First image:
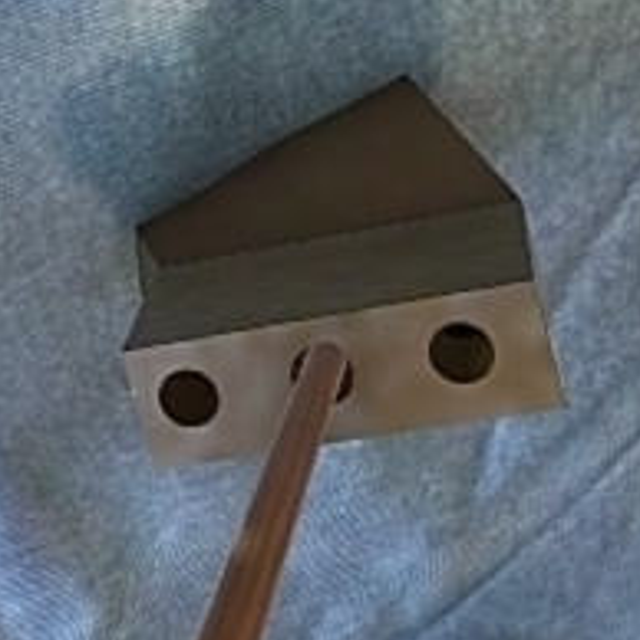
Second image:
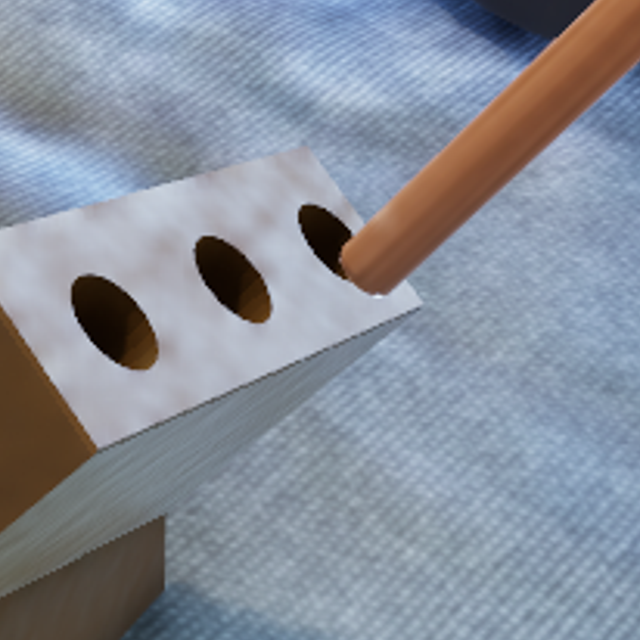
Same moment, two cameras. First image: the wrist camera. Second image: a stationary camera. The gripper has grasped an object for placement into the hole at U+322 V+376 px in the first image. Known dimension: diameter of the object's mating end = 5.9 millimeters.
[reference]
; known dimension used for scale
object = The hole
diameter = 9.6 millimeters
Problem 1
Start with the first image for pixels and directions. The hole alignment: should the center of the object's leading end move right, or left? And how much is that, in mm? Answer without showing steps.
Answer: left, 0.3 mm

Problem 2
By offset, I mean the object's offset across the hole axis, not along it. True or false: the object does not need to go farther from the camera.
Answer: False

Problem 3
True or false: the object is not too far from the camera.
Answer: True

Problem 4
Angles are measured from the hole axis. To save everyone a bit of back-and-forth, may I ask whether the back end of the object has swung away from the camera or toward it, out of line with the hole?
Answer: Away

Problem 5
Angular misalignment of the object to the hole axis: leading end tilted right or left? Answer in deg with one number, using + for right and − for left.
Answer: +5

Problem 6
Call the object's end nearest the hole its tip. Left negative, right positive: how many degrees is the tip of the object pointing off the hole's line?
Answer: 5°

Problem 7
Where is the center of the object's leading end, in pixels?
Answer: (328,355)

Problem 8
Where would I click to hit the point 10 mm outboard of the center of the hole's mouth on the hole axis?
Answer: (317,402)

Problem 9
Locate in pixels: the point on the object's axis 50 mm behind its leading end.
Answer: (259,552)

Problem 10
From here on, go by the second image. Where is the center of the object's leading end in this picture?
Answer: (356,279)

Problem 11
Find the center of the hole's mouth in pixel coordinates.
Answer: (233,279)

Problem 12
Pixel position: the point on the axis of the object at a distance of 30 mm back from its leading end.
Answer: (606,41)

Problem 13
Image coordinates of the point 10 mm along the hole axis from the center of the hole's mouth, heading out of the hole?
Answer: (309,215)

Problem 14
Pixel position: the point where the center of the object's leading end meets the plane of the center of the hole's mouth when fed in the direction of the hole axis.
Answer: (263,355)

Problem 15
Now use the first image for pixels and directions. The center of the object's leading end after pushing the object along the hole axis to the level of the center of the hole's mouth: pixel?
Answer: (333,325)

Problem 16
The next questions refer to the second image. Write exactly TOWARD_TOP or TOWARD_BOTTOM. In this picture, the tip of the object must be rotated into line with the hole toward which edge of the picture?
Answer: TOWARD_TOP

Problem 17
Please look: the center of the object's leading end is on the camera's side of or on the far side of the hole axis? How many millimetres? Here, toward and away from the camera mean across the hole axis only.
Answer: camera's side, 4.7 mm

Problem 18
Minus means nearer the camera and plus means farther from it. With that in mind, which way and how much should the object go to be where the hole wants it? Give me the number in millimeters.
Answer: +4.7 mm
